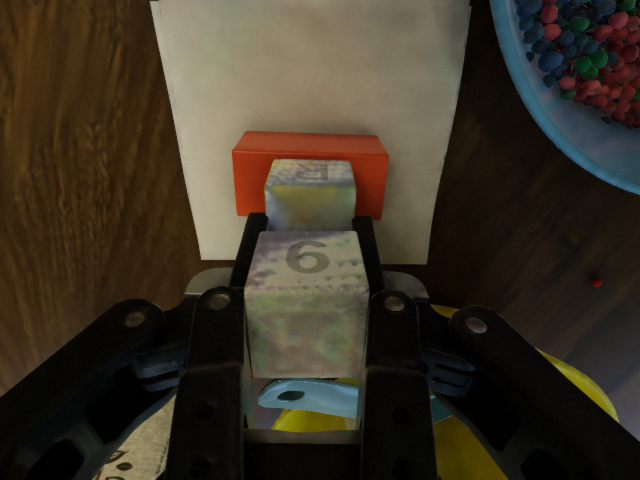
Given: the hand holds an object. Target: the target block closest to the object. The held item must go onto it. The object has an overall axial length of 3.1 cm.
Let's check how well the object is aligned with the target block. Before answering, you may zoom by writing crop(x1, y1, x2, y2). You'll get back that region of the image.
crop(170, 140, 450, 420)
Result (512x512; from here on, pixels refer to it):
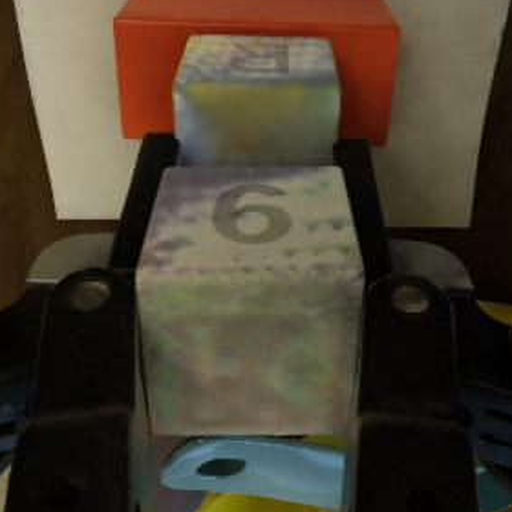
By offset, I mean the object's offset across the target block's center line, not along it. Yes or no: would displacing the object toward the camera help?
Yes
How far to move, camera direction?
9 mm toward the camera.
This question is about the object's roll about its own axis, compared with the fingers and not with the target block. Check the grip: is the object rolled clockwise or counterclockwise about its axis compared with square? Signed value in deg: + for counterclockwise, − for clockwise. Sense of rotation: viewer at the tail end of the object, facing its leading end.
1
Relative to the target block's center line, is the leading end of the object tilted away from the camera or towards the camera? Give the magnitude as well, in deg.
0°
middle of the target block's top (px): [255, 161]
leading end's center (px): [253, 239]
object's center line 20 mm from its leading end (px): [251, 313]
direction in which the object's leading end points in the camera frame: [-0.01, -0.48, 0.88]
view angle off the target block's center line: 27°
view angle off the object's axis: 33°
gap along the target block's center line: 12 mm
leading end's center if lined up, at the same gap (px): [254, 193]
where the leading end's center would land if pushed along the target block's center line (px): [254, 205]
